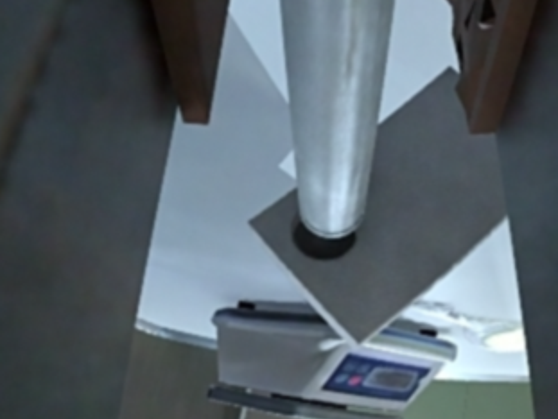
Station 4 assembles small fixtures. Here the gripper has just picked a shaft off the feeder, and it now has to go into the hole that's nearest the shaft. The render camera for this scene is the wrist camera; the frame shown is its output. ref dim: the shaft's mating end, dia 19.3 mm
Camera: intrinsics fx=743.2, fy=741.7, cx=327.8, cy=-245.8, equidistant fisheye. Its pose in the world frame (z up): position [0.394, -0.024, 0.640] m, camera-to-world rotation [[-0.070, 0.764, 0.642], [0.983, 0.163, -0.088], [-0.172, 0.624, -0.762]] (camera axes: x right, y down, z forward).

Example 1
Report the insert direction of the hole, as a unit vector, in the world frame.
[1.00, 0.06, 0.00]

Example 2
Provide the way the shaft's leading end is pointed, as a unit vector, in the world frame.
[1.00, 0.07, 0.03]

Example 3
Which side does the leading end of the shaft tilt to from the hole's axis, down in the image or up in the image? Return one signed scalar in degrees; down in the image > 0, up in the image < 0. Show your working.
Leading end at [331, 209]
50 mm back along its center line: [333, 152]
If it were straight, that would be at [333, 157]
The difference has a component of 4.8 px up in the image
At about 3.68 px/mm, that's 4.8 / 3.68 = 1.3 mm
Its tail end leans asin(1.3 / 50) = 1° that way, so its leading end points down in the image
Final answer: 1

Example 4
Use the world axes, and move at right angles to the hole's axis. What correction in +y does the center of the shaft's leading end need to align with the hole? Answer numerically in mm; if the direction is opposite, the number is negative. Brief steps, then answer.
Move right ≈ -2.3 mm, along [-0.06, 0.98, -0.17]
Move down in the image ≈ 1.8 mm, along [-0.01, 0.17, 0.99]
y: -2.3 × 0.98 + 1.8 × 0.17 = -1.9 mm
Final answer: -1.9

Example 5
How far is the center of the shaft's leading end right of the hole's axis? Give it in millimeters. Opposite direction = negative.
2.3

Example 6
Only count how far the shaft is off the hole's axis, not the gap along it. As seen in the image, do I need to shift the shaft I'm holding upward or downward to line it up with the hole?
downward

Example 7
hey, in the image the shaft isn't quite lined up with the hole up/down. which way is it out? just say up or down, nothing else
up

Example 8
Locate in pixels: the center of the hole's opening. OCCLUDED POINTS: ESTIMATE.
[324, 229]

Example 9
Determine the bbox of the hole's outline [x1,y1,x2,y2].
[290, 199, 357, 260]

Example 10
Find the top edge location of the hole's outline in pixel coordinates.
[324, 199]

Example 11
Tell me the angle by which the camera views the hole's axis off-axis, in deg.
14

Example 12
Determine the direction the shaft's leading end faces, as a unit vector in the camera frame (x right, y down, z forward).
[0.00, 0.79, 0.61]

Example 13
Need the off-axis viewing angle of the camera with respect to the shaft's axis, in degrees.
17

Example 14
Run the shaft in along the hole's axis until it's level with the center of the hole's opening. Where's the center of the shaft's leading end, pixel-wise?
[331, 224]

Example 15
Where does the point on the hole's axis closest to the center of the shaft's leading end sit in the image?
[324, 214]
